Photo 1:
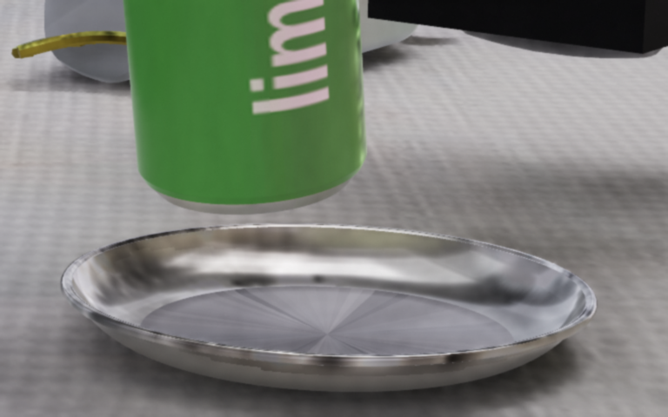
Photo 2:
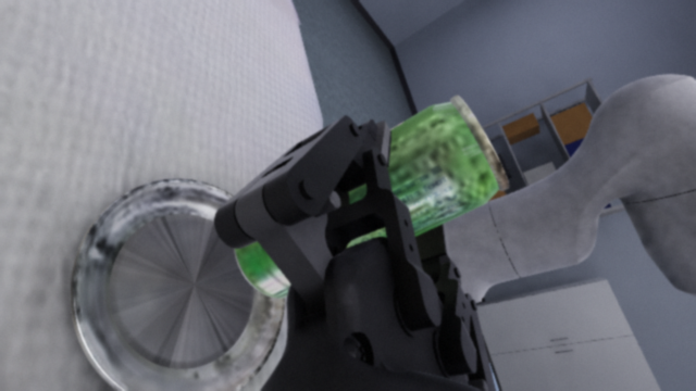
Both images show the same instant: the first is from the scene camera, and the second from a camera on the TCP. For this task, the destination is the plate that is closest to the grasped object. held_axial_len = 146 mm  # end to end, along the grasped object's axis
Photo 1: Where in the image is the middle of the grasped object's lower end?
x=253, y=180
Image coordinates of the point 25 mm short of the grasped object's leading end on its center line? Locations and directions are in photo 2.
x=293, y=241
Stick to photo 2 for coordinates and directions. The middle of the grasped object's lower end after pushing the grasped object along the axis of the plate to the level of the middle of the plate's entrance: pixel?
x=234, y=269
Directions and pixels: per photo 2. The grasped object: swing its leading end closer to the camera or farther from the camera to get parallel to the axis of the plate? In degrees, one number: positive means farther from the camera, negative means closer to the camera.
+8
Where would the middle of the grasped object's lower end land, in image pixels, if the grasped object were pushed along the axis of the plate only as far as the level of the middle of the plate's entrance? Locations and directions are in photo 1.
x=249, y=288
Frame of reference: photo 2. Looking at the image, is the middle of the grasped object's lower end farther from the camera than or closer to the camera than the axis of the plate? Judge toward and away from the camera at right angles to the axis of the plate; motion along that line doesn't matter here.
farther
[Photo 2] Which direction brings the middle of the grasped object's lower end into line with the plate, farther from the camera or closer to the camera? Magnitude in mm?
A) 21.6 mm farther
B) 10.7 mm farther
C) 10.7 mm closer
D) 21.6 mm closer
D
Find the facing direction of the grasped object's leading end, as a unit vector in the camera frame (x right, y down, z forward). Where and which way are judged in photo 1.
[0.05, 0.93, 0.36]
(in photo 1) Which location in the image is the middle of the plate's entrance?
x=328, y=283
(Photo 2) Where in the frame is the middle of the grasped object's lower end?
x=262, y=257
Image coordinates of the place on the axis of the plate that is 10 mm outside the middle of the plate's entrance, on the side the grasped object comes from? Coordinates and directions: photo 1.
x=330, y=245
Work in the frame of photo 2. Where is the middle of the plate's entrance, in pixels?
x=207, y=279
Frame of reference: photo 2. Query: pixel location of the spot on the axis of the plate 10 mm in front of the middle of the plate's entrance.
x=217, y=275
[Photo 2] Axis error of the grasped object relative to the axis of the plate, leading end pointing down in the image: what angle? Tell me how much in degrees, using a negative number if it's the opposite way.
+5
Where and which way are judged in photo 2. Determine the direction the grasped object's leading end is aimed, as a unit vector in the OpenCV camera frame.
[-0.83, 0.46, 0.31]
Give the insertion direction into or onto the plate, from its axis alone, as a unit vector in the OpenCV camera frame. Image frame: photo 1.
[-0.04, 0.98, 0.22]
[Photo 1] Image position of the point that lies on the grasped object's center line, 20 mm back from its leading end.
x=248, y=103
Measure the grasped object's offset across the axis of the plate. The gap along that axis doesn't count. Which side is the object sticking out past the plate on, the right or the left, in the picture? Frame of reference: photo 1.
left
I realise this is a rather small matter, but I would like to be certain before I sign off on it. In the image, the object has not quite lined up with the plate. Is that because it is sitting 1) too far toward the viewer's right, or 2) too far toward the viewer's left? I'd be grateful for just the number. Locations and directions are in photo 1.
2
